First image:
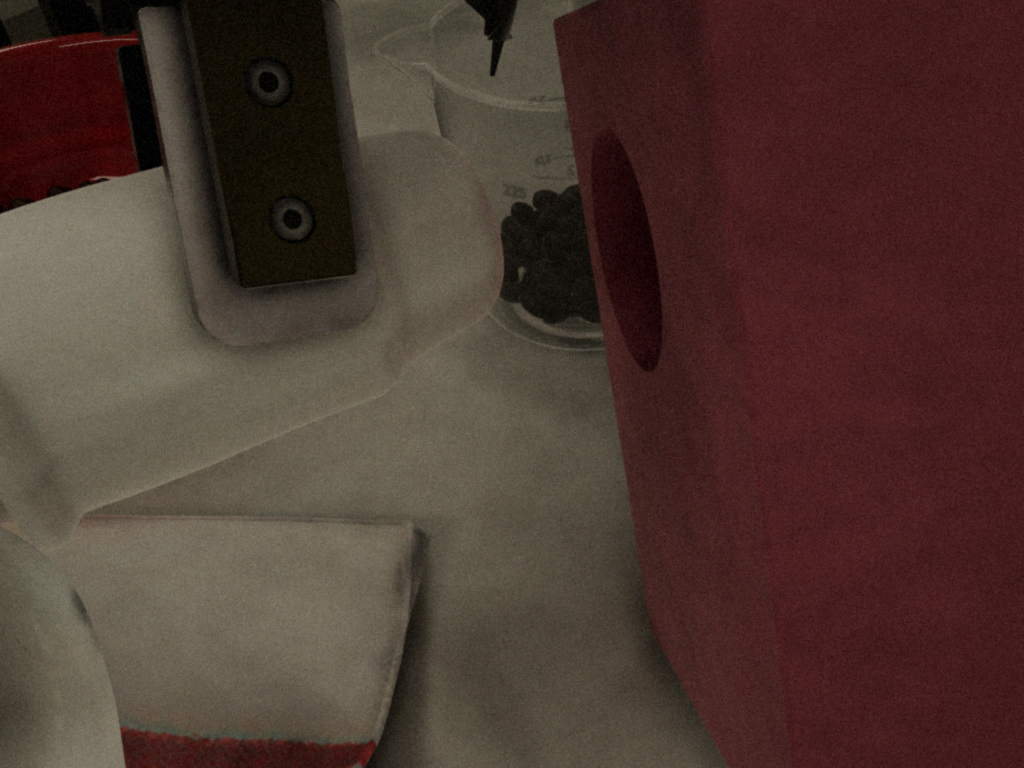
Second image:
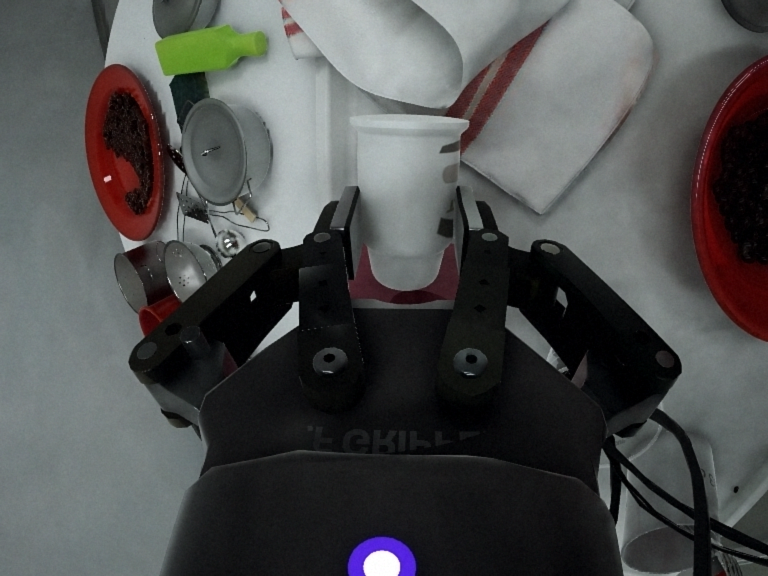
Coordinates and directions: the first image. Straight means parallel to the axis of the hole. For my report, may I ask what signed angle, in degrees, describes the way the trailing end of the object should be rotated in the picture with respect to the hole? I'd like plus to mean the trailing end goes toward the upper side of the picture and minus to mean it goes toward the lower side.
+7.9°
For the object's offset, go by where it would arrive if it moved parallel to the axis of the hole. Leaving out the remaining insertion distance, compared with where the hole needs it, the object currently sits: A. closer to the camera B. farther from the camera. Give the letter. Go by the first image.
A
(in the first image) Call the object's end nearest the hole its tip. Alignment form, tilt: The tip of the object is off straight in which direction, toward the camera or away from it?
The tip is off straight by 12.3° away from the camera.
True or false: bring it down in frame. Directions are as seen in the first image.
True
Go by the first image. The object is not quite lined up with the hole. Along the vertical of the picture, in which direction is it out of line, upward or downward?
Upward
